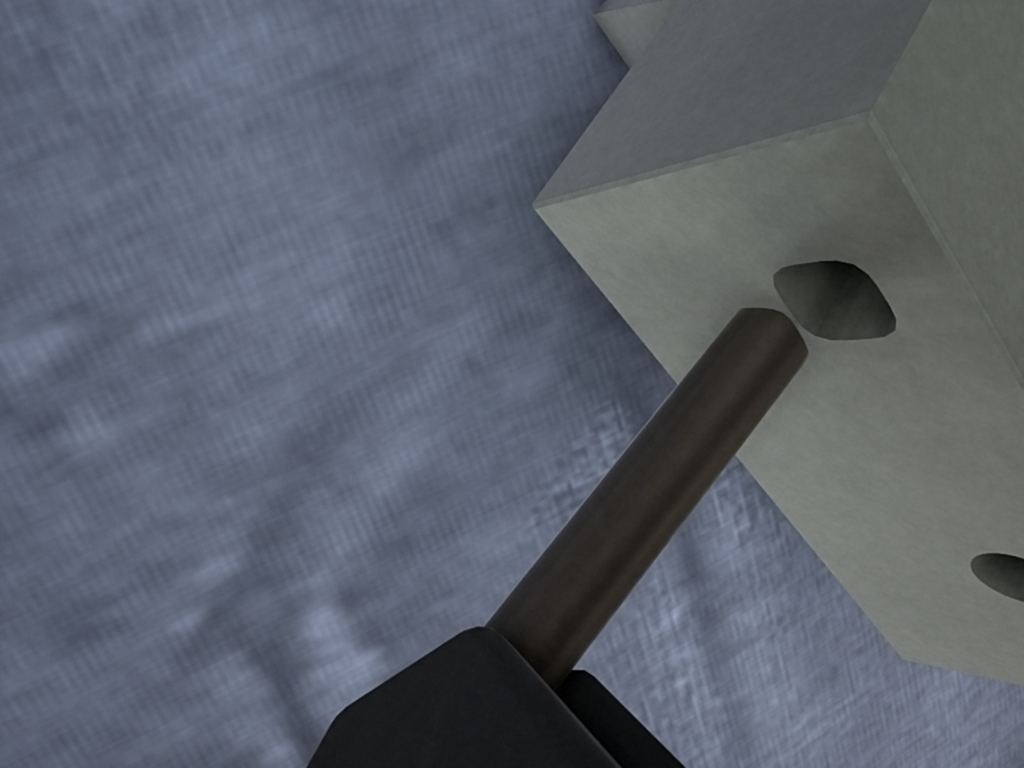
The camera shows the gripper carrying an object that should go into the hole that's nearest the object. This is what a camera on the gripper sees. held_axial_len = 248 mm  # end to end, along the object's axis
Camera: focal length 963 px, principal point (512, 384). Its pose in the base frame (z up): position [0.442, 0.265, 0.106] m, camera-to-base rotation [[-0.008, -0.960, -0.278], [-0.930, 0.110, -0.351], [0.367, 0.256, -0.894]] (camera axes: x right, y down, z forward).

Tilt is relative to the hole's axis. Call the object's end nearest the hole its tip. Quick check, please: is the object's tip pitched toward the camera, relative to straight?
Yes
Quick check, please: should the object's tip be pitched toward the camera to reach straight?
No
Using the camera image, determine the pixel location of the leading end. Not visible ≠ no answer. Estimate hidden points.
(776, 328)
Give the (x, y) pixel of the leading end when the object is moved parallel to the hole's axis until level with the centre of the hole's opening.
(800, 284)
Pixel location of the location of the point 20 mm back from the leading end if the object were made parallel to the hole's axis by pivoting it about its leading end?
(676, 515)
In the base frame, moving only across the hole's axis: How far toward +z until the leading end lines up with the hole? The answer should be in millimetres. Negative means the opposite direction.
1.8
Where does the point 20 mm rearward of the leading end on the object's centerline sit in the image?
(642, 500)
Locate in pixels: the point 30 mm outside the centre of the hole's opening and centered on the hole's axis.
(688, 587)
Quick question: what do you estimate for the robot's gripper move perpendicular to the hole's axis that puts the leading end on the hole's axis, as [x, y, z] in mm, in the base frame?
[-1.5, -2.3, 1.8]
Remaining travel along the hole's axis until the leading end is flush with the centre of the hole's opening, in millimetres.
5.4 mm
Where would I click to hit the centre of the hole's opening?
(833, 302)
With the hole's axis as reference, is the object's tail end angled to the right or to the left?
left
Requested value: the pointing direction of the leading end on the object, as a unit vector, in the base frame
[0.59, -0.77, -0.24]
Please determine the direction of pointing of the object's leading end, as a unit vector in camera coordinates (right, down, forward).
[0.63, -0.71, 0.32]
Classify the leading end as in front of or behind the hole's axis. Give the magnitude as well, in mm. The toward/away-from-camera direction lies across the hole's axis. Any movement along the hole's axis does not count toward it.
in front, 0.4 mm
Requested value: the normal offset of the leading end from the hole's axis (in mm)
3.3 mm
